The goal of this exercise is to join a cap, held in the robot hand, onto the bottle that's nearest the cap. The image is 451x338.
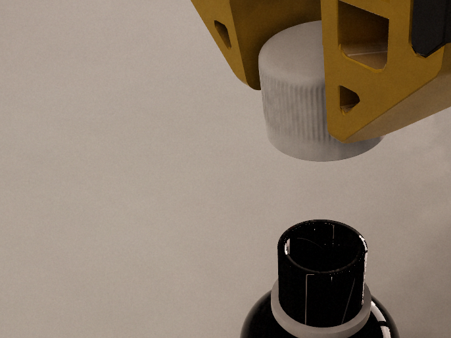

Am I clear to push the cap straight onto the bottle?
No. Swing the cap's back end 4° right and 4° away from the camera, pivoting on its leading end. Then push it straight on.
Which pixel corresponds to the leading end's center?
(326, 125)
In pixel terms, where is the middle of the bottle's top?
(322, 246)
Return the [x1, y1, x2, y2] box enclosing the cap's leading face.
[266, 93, 389, 162]
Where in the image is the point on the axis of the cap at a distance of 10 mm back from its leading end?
(324, 86)
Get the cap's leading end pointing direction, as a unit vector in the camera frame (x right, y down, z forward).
[0.14, 0.76, 0.64]
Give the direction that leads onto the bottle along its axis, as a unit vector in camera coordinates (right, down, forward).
[0.07, 0.80, 0.60]
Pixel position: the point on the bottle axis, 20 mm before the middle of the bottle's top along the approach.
(324, 183)
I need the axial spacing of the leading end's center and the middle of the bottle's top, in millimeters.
36.3
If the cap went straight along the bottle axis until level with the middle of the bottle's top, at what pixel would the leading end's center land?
(322, 247)
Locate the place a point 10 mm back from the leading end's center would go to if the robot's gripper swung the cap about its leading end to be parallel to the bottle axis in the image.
(327, 85)
